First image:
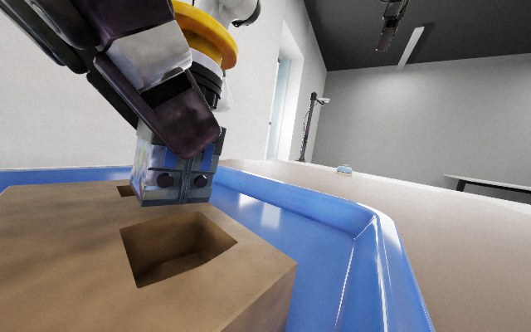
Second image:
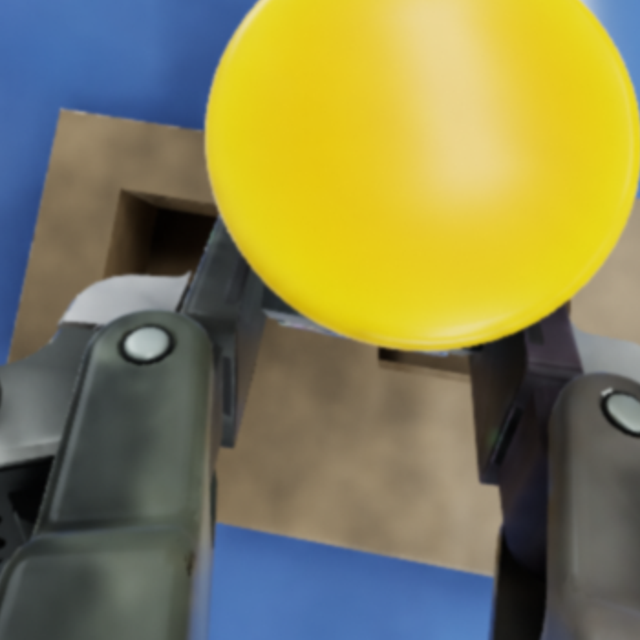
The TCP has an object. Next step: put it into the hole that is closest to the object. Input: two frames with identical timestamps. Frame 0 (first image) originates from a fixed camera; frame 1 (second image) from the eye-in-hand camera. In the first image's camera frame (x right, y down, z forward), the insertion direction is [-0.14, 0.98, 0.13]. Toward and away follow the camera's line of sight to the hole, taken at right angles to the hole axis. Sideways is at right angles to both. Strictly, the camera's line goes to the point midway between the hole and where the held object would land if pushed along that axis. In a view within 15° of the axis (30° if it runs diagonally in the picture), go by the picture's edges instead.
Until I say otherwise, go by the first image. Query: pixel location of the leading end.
(169, 193)

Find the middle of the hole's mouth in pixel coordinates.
(179, 235)

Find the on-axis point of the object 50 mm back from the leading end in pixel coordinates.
(188, 94)

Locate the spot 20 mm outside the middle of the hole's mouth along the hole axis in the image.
(182, 189)

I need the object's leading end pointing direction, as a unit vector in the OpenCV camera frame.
[-0.23, 0.97, 0.08]

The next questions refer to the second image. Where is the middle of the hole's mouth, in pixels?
(473, 302)

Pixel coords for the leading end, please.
(373, 271)

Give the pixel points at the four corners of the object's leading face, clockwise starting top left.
(302, 189), (470, 221), (448, 358), (273, 324)

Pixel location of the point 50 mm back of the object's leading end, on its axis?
(396, 206)

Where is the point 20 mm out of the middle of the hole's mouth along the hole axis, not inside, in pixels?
(490, 301)

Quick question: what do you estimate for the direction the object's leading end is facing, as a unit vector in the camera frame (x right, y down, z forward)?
[0.00, 0.19, 0.98]

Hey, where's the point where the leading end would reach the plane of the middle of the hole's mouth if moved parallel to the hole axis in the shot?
(373, 275)

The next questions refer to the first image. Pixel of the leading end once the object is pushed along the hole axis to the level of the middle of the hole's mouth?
(168, 214)

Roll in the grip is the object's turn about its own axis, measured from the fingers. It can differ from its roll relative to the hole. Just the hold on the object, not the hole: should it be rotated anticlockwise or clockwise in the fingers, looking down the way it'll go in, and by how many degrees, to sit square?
Anticlockwise, 3.5°

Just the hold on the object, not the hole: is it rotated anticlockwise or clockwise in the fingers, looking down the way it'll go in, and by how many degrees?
Clockwise, 3.5°

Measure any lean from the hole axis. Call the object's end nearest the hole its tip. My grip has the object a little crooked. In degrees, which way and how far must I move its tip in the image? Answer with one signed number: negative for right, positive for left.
-6.6°

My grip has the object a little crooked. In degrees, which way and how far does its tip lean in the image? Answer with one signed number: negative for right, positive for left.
6.6°

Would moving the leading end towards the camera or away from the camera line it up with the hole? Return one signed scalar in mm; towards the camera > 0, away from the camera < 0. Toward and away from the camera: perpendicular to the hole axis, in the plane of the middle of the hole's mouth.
21.6

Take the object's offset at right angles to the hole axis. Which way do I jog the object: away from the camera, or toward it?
toward

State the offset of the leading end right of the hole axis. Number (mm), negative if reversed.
-5.3

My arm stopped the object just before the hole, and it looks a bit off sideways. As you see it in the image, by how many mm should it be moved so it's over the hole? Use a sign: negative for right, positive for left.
-5.3 mm

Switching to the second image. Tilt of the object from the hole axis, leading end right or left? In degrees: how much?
Left, 3.1°

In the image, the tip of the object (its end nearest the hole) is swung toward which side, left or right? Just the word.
left

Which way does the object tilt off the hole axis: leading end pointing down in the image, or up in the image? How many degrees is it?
Down, 5.8°
